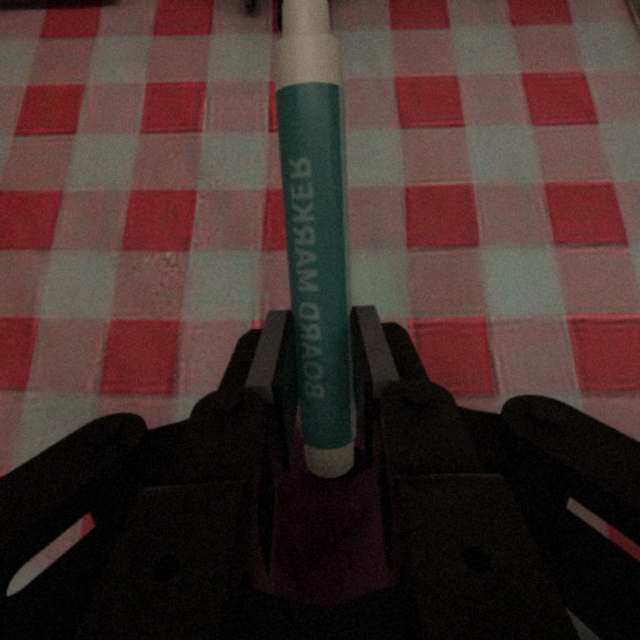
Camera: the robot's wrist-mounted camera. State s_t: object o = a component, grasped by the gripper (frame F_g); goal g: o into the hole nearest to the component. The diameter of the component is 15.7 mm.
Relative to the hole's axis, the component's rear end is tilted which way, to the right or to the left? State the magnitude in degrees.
0 deg
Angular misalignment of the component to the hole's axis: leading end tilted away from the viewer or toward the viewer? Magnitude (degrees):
Away, 1 deg
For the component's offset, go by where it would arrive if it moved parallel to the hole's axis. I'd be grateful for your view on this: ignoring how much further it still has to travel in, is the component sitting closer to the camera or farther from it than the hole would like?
closer
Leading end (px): (330, 464)
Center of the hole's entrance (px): (339, 460)
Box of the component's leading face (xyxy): [306, 450, 354, 480]
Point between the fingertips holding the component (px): (323, 351)
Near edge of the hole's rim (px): (340, 479)
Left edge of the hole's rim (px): (308, 462)
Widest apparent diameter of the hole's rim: 61 px
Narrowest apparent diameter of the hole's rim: 35 px
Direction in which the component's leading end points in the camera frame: [0.05, 0.97, 0.25]
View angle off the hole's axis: 57 deg
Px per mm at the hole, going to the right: 3.3
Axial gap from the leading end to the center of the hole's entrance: 0.2 cm
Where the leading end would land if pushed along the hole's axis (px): (330, 470)
